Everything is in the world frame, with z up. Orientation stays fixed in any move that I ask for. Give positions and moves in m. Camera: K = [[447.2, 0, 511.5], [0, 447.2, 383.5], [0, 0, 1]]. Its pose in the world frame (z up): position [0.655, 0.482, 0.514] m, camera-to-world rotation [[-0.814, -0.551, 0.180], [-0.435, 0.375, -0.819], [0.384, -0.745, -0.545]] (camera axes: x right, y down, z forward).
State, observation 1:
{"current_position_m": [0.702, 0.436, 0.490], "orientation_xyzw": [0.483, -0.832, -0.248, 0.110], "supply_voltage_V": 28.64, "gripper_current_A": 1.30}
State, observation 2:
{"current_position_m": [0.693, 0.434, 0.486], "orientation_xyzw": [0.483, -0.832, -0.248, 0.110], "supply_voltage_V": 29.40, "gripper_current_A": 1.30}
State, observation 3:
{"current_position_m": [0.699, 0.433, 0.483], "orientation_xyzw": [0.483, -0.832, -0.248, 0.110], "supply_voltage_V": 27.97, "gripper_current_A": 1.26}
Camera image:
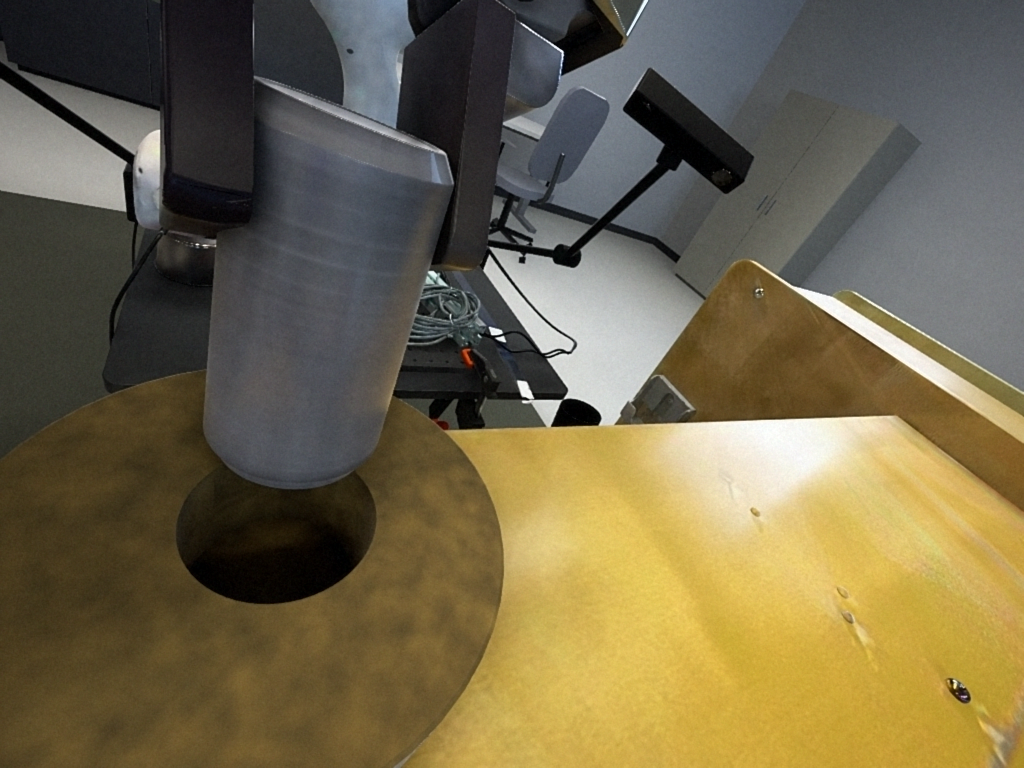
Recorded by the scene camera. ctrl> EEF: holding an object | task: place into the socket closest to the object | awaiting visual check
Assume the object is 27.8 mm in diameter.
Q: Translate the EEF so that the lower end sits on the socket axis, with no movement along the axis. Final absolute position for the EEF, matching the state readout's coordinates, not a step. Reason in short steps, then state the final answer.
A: Now at [0.699, 0.433, 0.483]
Move by [-0.009, 0.010, 0.000]
x: 0.699 - 0.009 = 0.690
y: 0.433 + 0.010 = 0.443
z: 0.483 + 0.000 = 0.483
Final answer: [0.690, 0.443, 0.483]

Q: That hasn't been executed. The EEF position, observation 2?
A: [0.693, 0.434, 0.486]

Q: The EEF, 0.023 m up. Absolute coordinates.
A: [0.699, 0.433, 0.506]
